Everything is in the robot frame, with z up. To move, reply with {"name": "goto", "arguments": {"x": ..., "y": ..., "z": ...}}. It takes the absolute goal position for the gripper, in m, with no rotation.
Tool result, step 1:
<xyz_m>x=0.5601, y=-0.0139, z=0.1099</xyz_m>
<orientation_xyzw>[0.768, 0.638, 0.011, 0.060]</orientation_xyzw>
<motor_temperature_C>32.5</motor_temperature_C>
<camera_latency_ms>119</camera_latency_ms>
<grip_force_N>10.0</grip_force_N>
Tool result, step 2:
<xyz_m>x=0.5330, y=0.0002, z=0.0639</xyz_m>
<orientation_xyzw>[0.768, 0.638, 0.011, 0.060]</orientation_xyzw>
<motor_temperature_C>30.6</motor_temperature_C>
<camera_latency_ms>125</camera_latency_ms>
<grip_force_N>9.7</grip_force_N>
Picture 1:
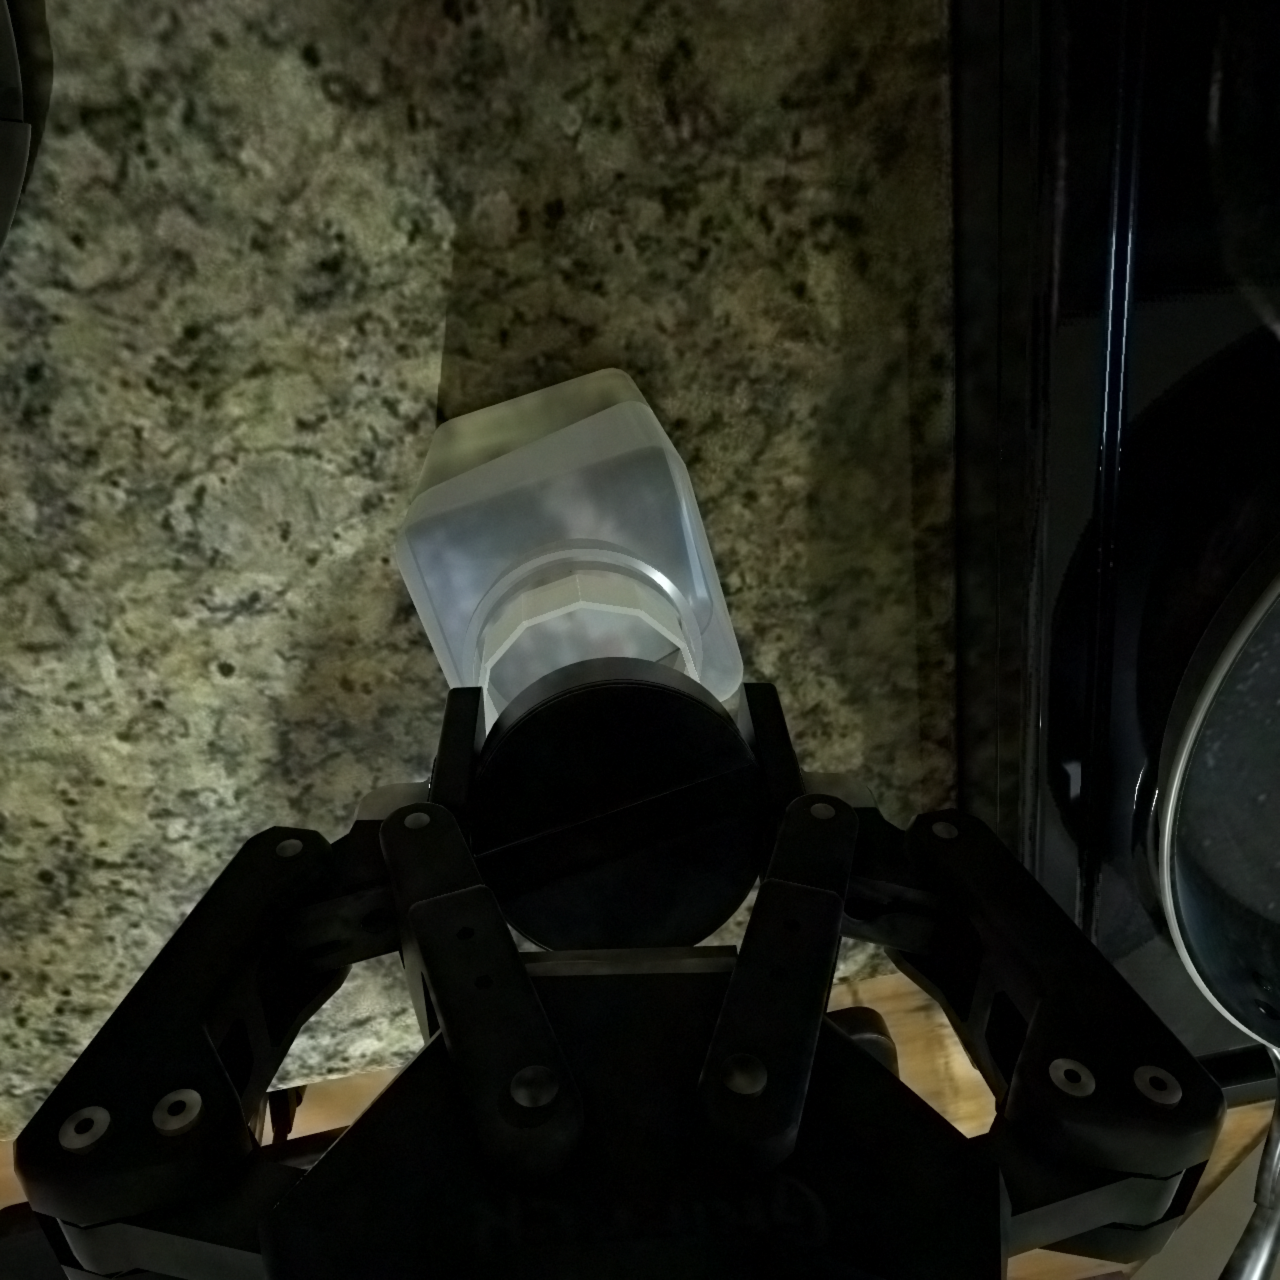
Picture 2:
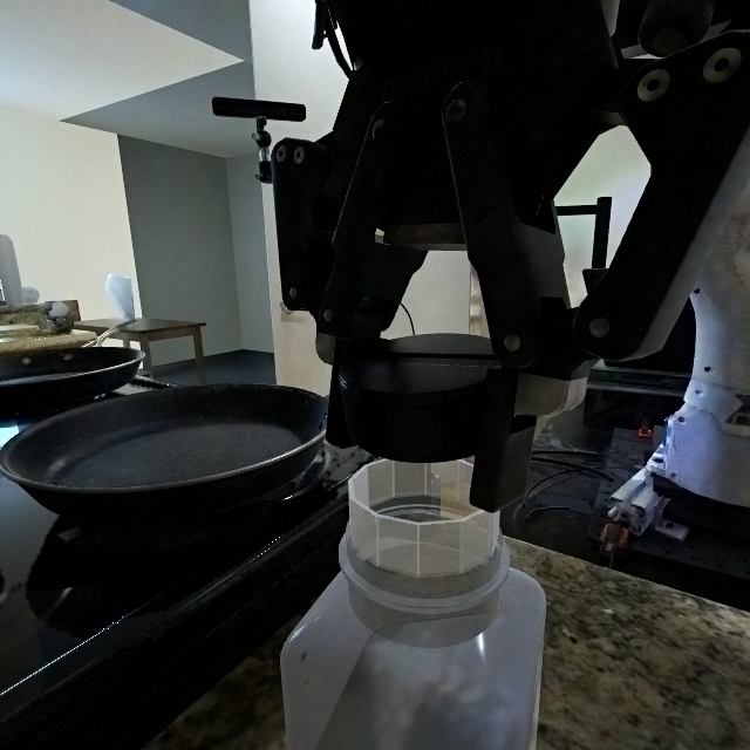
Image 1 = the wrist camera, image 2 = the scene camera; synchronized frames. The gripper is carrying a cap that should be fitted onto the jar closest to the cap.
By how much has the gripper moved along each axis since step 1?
x=-0.0271, y=0.0141, z=-0.0460
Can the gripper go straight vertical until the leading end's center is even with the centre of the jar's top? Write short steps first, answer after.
Now at x=0.5330, y=0.0002, z=0.0639
Move by x=0.0000, y=0.0000, z=-0.0186
x: 0.5330 + 0.0000 = 0.5330
y: 0.0002 + 0.0000 = 0.0002
z: 0.0639 - 0.0186 = 0.0453
So: {"name": "goto", "arguments": {"x": 0.5330, "y": 0.0002, "z": 0.0453}}
